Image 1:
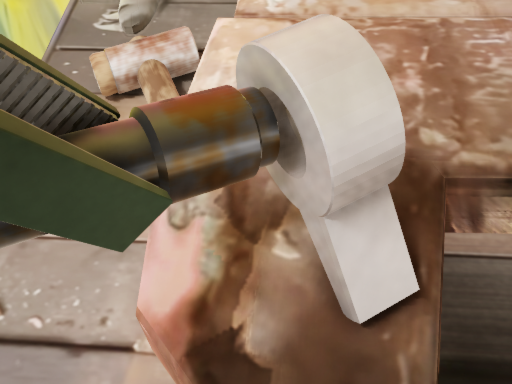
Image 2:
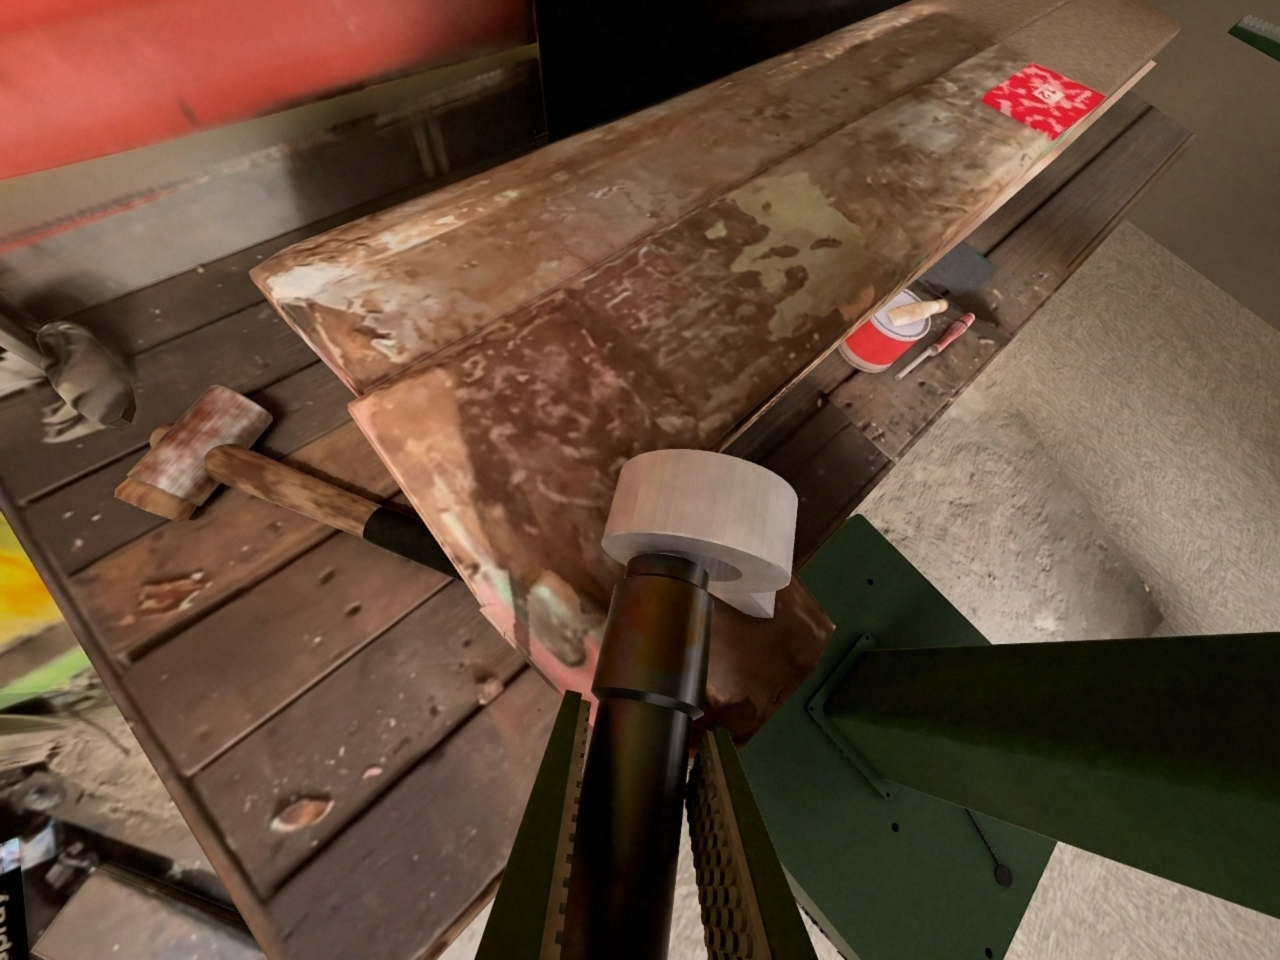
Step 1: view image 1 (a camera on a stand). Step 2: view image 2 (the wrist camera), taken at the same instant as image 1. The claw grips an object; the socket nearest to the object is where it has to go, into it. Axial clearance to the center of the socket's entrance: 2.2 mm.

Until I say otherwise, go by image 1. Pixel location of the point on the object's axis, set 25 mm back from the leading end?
(200, 142)
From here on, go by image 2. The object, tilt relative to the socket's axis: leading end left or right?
left
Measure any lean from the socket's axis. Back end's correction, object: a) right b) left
b
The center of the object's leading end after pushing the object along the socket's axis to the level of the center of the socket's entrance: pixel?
(669, 561)
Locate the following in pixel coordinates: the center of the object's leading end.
(668, 567)
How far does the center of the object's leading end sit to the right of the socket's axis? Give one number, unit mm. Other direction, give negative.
-8
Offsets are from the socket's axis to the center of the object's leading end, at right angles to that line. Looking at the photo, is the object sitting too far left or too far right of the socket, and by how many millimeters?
Too far left, 8 mm
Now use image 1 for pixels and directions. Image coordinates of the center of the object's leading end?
(263, 125)
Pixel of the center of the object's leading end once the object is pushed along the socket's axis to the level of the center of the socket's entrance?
(268, 122)
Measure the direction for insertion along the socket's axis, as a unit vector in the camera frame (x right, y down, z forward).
[0.87, -0.41, 0.27]
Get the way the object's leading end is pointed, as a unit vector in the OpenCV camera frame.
[0.86, -0.29, 0.41]
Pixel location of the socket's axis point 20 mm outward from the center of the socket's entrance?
(229, 156)
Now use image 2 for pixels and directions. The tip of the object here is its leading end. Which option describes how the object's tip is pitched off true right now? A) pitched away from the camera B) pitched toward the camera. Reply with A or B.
A
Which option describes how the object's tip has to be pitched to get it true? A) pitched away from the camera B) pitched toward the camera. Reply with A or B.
B
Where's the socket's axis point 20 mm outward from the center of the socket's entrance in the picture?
(681, 624)
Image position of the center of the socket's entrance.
(692, 566)
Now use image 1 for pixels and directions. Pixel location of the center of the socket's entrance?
(279, 133)
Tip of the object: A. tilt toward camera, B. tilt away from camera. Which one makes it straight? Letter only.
A
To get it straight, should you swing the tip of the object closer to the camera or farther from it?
closer
